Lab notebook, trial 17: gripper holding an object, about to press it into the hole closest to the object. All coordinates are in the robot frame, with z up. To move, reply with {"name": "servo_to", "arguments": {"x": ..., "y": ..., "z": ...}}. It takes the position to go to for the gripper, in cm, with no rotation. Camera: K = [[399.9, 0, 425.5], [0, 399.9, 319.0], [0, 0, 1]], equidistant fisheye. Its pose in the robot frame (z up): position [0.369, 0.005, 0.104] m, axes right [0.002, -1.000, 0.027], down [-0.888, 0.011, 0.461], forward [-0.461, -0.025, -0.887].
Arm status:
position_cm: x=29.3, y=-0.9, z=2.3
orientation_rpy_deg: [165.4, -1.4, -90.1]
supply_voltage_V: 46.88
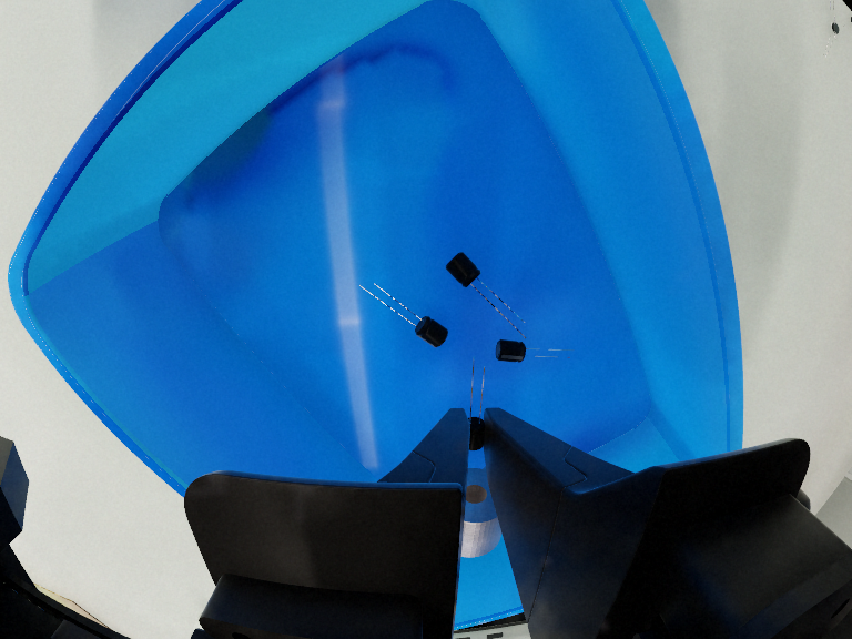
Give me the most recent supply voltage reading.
46.88 V

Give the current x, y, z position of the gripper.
x=29.3, y=-0.9, z=2.3

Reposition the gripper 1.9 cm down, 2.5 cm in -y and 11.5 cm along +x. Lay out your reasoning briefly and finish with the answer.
Now at x=29.3, y=-0.9, z=2.3
Move by x=11.5, y=-2.5, z=-1.9
x: 29.3 + 11.5 = 40.8
y: -0.9 - 2.5 = -3.4
z: 2.3 - 1.9 = 0.4
=> {"name": "servo_to", "arguments": {"x": 40.8, "y": -3.4, "z": 0.4}}

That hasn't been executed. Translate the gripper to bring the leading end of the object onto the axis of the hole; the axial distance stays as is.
{"name": "servo_to", "arguments": {"x": 29.3, "y": -1.0, "z": 2.9}}
